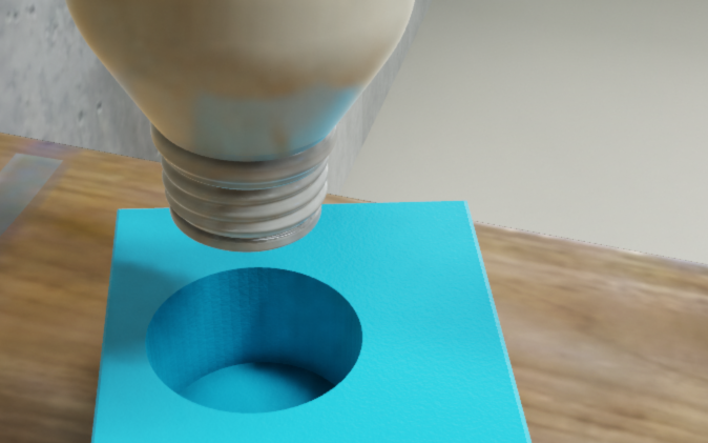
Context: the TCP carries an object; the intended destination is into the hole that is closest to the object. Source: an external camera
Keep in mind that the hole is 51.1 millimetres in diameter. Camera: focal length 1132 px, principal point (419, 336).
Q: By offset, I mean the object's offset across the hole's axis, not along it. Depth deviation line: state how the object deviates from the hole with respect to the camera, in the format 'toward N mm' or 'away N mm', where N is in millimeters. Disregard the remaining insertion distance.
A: away 4.7 mm
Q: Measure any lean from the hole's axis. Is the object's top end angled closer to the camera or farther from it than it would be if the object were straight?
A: It's angled farther from the camera.
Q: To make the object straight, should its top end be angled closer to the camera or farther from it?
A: It should be angled closer to the camera.
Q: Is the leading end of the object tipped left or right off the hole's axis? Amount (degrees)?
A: 1.5° left
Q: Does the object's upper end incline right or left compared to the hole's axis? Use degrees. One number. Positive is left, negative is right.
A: -1.5
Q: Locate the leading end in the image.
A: (246, 209)
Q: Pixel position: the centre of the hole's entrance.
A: (255, 335)
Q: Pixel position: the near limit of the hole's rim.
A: (259, 413)
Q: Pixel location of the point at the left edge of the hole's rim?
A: (145, 340)
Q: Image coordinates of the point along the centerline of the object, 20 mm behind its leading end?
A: (244, 129)
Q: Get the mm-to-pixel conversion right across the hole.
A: 4.2
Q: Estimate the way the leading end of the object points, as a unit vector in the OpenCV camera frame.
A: [-0.08, 0.76, 0.65]
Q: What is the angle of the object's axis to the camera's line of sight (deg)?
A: 55.4
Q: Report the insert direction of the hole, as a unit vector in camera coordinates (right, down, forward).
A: [-0.06, 0.74, 0.67]
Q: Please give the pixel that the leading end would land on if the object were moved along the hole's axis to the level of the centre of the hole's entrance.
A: (252, 322)
